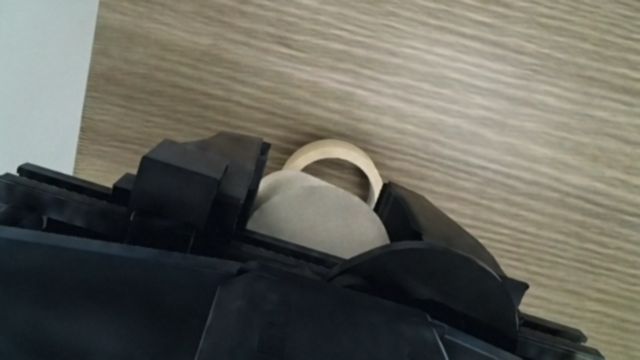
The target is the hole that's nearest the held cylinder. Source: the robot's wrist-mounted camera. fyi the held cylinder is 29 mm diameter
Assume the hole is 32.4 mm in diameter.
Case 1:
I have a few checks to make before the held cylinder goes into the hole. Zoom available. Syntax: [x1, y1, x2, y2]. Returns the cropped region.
[140, 40, 460, 360]
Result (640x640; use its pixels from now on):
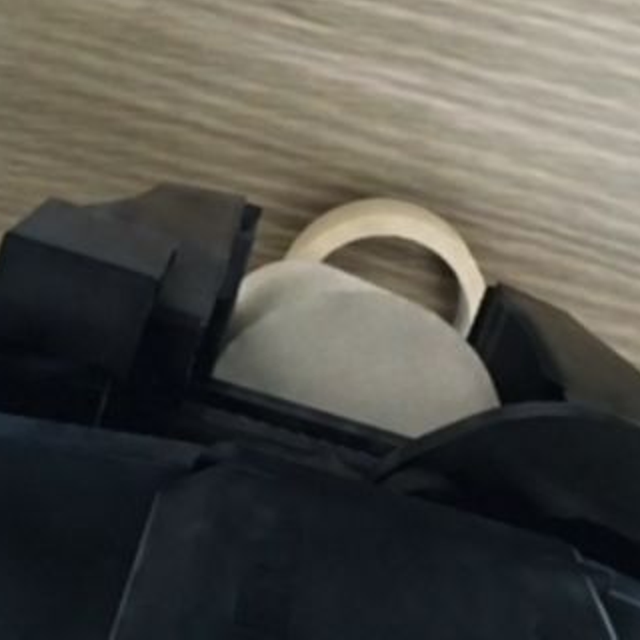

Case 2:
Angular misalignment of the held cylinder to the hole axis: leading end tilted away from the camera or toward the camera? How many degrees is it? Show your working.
Leading end at (297, 343)
50 mm back along its center line: (318, 384)
If it were straight, that would be at (291, 474)
The difference has a component of 82.8 px toward the camera
At about 7.23 px/mm, that's 82.8 / 7.23 = 11.5 mm
Its rear end leans asin(11.5 / 50) = 13° that way, so its leading end points away from the camera
Answer: Away, 13°

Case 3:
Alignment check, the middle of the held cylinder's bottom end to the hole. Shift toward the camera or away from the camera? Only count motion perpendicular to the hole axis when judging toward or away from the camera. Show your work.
Leading end at (297, 343), hole at (382, 320)
Gap along the axis ≈ 17.2 mm
Pushed straight in, it lands at (298, 312)
Its miss has a component of 13.6 px toward the camera
Scale that way ≈ 5.04 px/mm
Offset = 13.6 / 5.04 = 2.7 mm
Answer: Away

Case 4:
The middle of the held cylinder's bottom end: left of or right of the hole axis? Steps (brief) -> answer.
Leading end at (297, 343), hole at (382, 320)
Gap along the axis ≈ 17.2 mm
Pushed straight in, it lands at (298, 312)
Its miss has a component of 83.0 px left
Scale that way ≈ 5.31 px/mm
Offset = 83.0 / 5.31 = 15.6 mm
Answer: Left

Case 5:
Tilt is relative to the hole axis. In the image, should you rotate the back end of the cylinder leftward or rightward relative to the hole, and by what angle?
Leftward, 5°

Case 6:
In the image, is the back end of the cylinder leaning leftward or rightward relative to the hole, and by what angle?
Rightward, 5°

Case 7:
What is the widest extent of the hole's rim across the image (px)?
173 px

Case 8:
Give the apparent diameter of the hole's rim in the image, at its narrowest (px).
163 px

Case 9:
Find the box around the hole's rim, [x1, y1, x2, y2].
[296, 236, 468, 400]

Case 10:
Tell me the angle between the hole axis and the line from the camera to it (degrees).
19°

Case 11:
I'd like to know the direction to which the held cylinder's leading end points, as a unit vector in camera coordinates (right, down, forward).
[-0.11, -0.05, 0.99]

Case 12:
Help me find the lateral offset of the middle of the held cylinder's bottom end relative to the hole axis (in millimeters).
15.9 mm
